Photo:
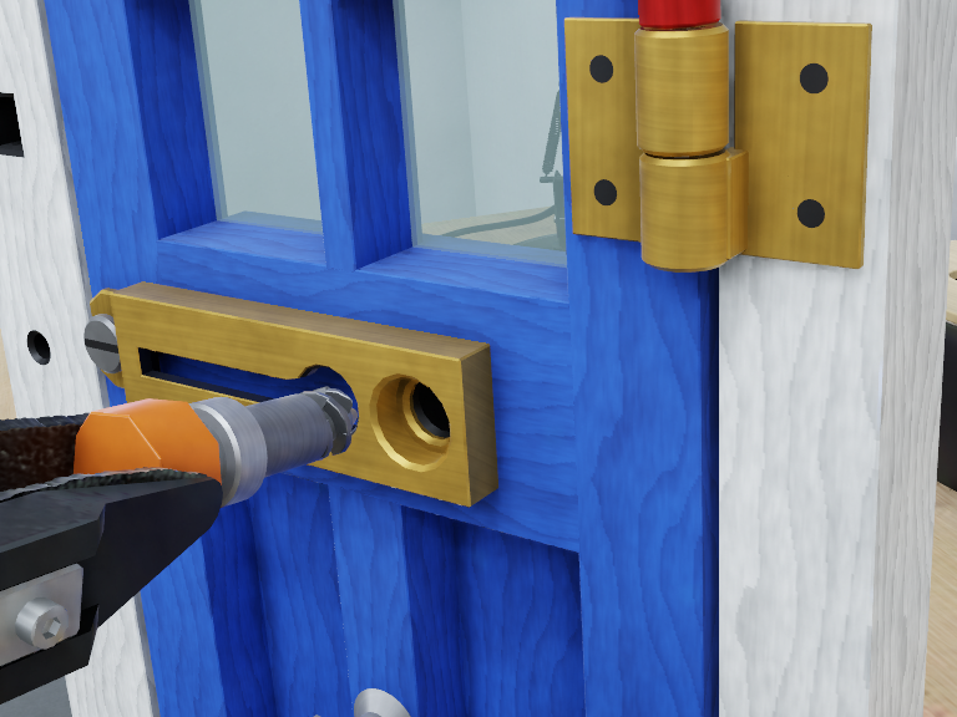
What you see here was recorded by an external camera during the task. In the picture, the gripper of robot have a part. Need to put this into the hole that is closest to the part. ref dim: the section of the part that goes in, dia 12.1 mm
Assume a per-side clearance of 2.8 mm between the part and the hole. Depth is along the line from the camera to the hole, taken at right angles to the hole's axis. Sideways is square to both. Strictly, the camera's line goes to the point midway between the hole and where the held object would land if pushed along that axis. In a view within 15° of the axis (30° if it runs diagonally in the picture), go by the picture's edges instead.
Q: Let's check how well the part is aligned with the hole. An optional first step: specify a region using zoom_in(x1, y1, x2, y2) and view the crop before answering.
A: zoom_in(220, 190, 620, 590)
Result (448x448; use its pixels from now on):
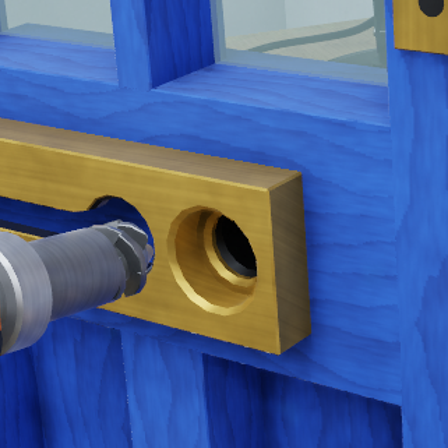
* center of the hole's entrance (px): [213, 260]
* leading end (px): [149, 251]
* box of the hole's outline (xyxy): [172, 210, 254, 309]
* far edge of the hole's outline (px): [180, 277]
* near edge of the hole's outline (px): [247, 242]
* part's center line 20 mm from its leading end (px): [63, 274]
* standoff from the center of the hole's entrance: 1.82 cm
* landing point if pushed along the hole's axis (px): [219, 214]
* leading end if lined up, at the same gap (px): [143, 299]

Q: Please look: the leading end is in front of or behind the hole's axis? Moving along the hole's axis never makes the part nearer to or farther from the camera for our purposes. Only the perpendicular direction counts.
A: in front

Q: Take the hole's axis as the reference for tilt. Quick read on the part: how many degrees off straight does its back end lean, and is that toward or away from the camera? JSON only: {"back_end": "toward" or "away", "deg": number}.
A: {"back_end": "toward", "deg": 7}

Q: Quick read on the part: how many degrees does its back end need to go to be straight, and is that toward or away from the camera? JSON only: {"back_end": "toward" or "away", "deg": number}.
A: {"back_end": "away", "deg": 7}

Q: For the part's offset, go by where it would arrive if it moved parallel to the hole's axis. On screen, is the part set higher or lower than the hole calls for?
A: higher

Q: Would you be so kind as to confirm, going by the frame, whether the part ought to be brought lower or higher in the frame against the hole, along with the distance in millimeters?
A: Lower, 6.3 mm
